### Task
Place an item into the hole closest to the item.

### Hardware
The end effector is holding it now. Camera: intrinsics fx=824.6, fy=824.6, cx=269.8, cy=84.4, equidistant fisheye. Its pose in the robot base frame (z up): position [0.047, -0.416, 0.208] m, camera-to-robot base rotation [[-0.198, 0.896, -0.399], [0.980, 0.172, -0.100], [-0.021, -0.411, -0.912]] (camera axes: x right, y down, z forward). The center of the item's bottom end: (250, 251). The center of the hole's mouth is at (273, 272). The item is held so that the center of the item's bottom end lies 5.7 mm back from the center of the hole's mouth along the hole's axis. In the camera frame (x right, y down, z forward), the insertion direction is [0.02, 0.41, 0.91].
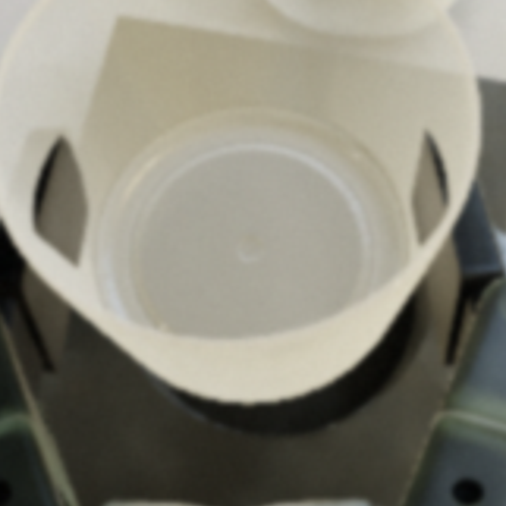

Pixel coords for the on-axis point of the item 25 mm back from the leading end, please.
(243, 202)
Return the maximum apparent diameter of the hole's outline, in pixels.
325 px
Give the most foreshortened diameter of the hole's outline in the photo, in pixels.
314 px
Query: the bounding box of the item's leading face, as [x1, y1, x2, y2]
[103, 119, 400, 399]
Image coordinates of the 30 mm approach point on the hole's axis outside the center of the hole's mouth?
(270, 237)
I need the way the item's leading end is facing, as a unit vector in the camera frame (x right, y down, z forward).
[0.03, 0.51, 0.86]
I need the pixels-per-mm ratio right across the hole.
5.1
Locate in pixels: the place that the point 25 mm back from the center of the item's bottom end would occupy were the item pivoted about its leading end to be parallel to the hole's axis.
(244, 218)
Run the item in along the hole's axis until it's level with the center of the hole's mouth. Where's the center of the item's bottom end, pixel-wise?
(252, 257)
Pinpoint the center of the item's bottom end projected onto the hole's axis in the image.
(273, 266)
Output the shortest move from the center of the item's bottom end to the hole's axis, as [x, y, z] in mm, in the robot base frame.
[2.1, 4.8, 0.0]
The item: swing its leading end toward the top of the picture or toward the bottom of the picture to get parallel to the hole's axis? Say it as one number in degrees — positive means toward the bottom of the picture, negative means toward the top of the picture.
-6
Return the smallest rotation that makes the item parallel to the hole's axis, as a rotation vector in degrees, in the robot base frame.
[-2, 6, 0]
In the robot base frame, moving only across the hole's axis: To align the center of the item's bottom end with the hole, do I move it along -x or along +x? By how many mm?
+x, 2.1 mm
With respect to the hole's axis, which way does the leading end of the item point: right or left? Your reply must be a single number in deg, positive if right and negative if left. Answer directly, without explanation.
0
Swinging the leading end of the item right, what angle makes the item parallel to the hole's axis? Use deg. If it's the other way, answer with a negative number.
0
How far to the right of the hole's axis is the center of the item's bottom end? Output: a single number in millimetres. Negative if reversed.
-4.3
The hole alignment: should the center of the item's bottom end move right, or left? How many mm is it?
Right, 4.3 mm
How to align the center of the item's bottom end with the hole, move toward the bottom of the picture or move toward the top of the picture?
Down
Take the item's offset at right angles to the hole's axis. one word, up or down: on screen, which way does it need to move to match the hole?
down
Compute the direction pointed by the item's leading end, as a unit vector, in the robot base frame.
[0.11, 0.03, -0.99]
